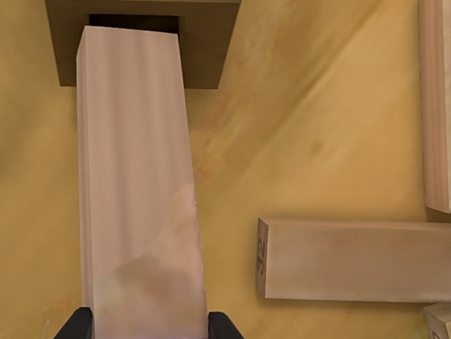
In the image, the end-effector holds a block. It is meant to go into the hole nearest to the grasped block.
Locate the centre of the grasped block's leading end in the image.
x=125, y=45

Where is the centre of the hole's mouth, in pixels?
x=134, y=35

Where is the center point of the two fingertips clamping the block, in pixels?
x=150, y=334

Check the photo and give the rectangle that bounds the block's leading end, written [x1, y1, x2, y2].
[75, 24, 177, 63]

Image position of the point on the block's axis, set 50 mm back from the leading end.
x=139, y=259

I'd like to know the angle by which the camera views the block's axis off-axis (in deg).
57.3 deg

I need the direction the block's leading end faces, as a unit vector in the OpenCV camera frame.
[-0.07, -0.92, 0.40]

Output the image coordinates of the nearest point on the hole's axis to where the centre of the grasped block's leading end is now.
x=134, y=45

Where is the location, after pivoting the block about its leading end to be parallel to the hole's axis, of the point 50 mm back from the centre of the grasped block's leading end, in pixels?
x=121, y=255

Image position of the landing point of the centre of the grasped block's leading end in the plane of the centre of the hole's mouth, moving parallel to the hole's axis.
x=125, y=35

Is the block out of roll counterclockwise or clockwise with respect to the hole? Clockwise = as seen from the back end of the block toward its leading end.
Clockwise

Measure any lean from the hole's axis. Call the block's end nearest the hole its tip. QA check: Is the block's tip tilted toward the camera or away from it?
The tip is tilted 4.4° toward the camera.

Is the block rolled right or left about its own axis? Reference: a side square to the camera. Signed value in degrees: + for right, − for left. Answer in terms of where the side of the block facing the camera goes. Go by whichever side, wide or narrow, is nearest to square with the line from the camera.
+14.8

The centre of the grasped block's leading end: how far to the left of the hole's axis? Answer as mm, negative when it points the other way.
+1.9

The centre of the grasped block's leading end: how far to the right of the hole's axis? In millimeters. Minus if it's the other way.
-1.9

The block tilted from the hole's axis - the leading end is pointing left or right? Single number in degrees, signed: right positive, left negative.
-4.0

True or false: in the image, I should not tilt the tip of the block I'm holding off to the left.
True
